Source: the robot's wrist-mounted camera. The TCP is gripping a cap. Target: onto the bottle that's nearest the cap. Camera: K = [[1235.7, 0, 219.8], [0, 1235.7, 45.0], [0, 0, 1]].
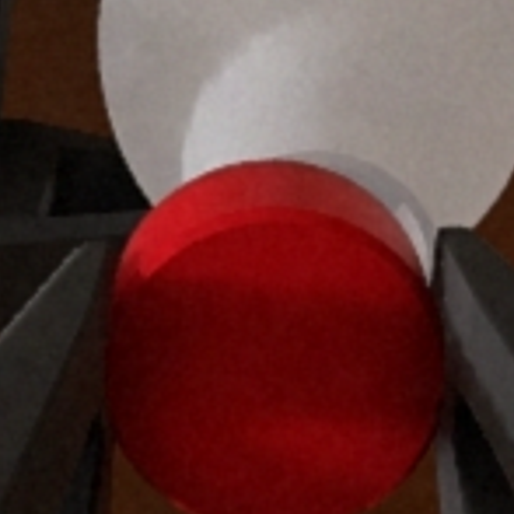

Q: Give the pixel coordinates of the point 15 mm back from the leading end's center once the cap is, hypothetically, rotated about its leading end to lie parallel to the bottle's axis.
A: (262, 390)
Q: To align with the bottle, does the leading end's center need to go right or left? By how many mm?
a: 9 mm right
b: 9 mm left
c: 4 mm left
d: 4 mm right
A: d
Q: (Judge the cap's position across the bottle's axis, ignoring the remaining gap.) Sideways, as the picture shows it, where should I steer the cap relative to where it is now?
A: Further right
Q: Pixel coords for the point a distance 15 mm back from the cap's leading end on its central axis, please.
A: (274, 377)
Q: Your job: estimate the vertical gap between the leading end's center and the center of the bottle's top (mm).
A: 2 mm
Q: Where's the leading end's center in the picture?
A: (269, 310)
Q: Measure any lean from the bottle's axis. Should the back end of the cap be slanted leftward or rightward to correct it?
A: It should be slanted leftward.
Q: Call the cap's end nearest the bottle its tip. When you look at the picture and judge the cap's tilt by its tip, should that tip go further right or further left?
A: The tip should go further right.
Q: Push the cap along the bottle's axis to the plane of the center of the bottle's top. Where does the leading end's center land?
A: (270, 300)
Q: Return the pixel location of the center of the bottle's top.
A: (316, 267)
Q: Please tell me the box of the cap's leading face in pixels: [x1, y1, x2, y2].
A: [112, 157, 428, 455]
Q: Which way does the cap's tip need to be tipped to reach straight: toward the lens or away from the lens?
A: Toward the lens, by 4.9°.
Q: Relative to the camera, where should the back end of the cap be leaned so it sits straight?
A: Away from the camera
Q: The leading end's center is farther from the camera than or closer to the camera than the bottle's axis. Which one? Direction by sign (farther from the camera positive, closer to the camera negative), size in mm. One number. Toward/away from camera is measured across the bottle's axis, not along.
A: +4
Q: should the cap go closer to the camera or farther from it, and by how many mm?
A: closer to the camera, 4 mm
